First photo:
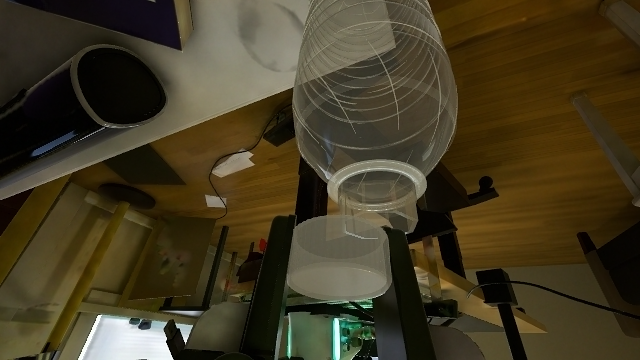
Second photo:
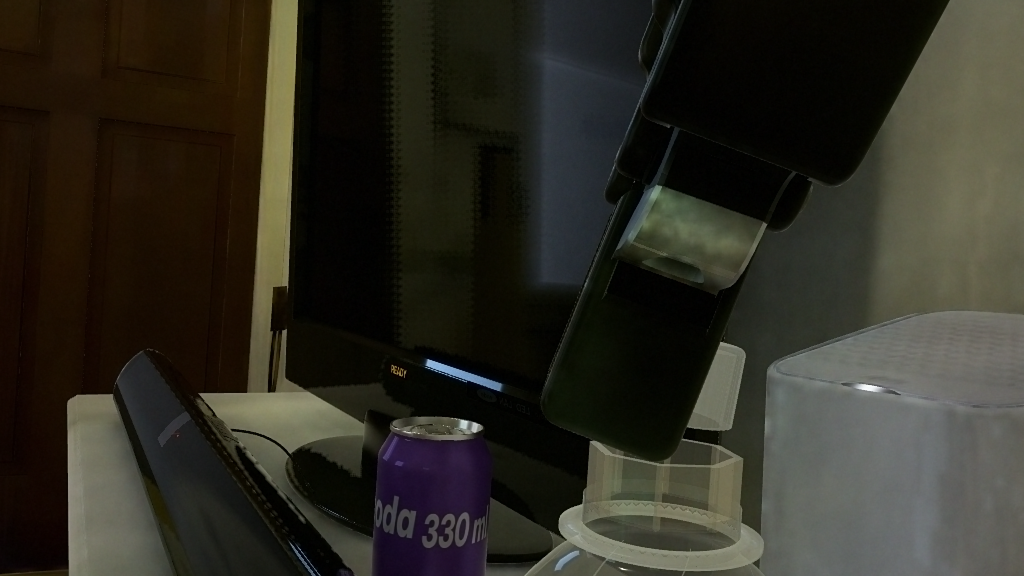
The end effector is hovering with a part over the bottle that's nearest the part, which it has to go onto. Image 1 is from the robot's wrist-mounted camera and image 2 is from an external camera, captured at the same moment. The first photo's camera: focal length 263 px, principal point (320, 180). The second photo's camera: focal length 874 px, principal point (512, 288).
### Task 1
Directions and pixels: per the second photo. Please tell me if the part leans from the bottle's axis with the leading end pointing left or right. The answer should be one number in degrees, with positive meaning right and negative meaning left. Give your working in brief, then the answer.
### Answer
Leading end at (645, 407)
10 mm back along its center line: (658, 350)
If it were straight, that would be at (650, 349)
The difference has a component of 8.4 px right
At about 5.92 px/mm, that's 8.4 / 5.92 = 1.4 mm
Its back end leans asin(1.4 / 10) = 8° that way, so its leading end points left
Final answer: -8
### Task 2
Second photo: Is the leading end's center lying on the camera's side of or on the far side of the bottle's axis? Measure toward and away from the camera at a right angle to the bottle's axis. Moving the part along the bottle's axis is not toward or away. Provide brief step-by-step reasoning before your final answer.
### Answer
The second photo: leading end at (645, 407), bottle at (665, 449)
The first photo: leading end at (338, 240), bottle at (377, 226)
Let g be the gap along the axis, d the offset away from the second photo's camera, and s the offset to the right in the second photo
s ≈ -3.6 mm
In the second photo it looks 6.8 mm out along the axis: 0.98 g + 0.2 d = 6.8
In the first photo it looks -11.9 mm across the axis (right is positive): -0.92 d + 0.39 s = -11.9
Solving: g = 4.6 mm, d = 11.4 mm
Final answer: Far side
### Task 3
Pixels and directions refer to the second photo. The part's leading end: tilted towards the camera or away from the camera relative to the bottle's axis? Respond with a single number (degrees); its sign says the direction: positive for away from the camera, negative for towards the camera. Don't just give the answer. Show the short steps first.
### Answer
If it were straight, the part would be seen about 81° from end-on
It's seen about 83° from end-on
Its back end leans 83 - 81 = 2° away from the camera, so its leading end points towards the camera
Final answer: -2
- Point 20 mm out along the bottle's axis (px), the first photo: (382, 297)
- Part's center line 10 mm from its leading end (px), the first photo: (338, 273)
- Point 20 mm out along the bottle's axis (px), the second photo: (674, 324)
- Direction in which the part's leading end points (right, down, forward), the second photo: [-0.21, 0.98, 0.03]
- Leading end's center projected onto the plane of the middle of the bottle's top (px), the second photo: (644, 434)
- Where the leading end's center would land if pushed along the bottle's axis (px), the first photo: (338, 226)
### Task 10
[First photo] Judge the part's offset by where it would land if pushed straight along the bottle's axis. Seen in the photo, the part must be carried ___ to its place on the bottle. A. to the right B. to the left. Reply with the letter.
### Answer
A
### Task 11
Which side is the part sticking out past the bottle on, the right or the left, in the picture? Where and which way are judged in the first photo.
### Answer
left
